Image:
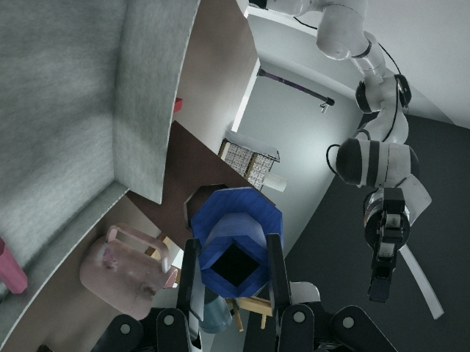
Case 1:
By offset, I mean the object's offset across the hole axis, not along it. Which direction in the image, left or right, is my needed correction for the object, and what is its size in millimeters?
Left, 26.5 mm
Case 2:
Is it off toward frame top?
No
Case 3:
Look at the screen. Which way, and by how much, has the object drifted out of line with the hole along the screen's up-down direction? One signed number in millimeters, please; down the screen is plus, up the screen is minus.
+1.6 mm
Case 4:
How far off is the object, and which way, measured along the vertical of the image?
1.6 mm toward the bottom
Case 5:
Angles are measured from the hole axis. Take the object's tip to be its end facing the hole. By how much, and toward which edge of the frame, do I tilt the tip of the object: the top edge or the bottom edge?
6° toward the bottom edge
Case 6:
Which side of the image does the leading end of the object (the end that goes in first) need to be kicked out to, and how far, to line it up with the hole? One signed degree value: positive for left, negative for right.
2°
